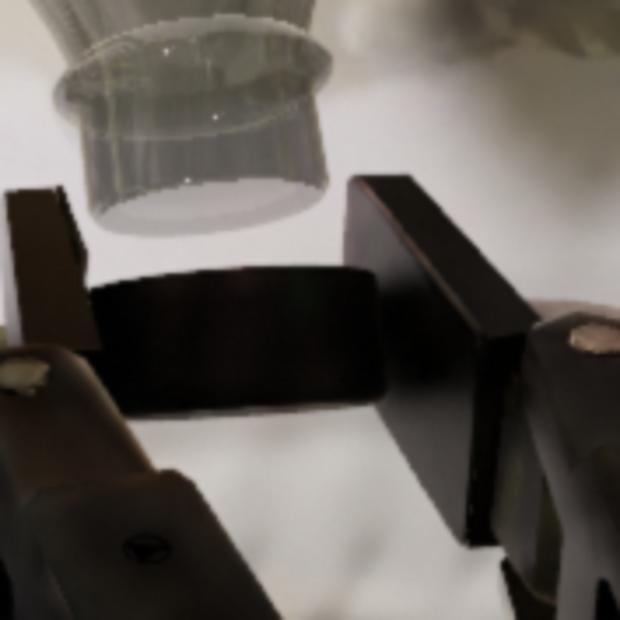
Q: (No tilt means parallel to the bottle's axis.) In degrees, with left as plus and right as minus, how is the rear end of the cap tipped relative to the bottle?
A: +2°

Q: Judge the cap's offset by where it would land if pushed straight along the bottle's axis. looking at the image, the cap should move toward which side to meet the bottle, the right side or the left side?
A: the left side

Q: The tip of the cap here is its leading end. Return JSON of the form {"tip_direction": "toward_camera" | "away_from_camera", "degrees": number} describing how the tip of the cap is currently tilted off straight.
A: {"tip_direction": "toward_camera", "degrees": 4}

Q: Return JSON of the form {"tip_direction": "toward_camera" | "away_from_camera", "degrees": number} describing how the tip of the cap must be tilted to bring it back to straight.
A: {"tip_direction": "away_from_camera", "degrees": 4}

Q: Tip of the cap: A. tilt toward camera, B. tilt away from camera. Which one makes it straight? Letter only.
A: B

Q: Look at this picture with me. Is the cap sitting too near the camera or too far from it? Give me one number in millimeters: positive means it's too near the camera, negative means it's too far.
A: -3.4 mm

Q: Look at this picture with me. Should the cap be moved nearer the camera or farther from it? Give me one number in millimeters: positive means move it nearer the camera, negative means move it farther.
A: +3.4 mm

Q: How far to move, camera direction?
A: 3.4 mm toward the camera.
